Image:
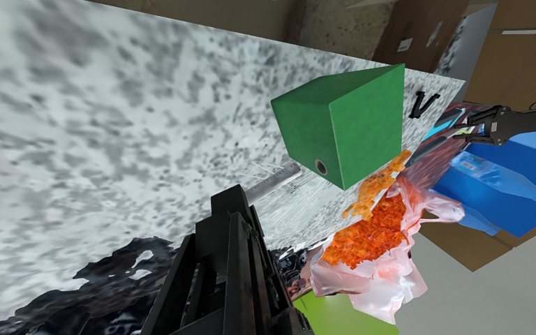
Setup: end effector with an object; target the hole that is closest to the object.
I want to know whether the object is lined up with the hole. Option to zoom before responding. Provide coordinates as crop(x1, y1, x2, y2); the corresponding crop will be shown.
crop(240, 100, 340, 200)
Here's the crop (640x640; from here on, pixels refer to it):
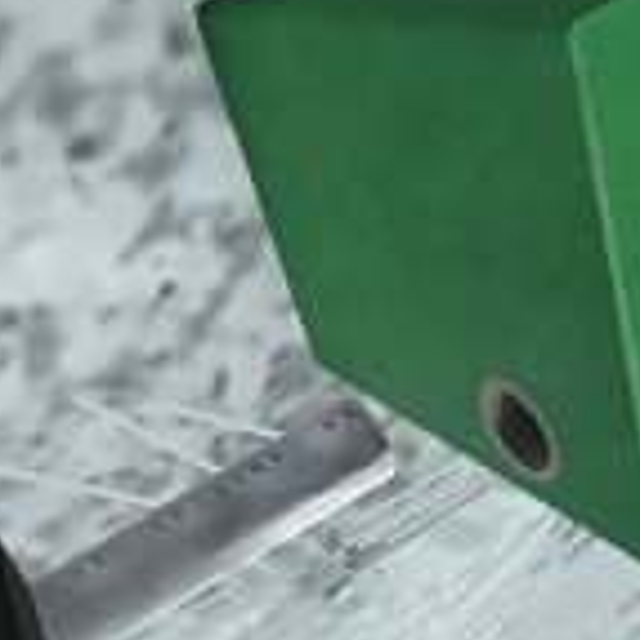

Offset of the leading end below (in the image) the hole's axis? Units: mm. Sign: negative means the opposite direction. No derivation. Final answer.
-6

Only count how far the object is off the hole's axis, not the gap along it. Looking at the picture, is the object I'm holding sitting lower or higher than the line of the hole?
higher

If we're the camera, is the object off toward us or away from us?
toward us

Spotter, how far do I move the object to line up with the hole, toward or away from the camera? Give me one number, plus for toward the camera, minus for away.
-6 mm

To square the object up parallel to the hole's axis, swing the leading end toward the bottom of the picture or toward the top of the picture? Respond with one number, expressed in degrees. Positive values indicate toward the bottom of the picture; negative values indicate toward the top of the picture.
1
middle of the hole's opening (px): [517, 430]
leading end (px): [367, 436]
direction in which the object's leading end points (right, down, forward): [0.85, -0.49, 0.19]
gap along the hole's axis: 15 mm
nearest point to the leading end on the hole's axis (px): [387, 509]
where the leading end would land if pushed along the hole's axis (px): [504, 355]
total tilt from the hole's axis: 1°
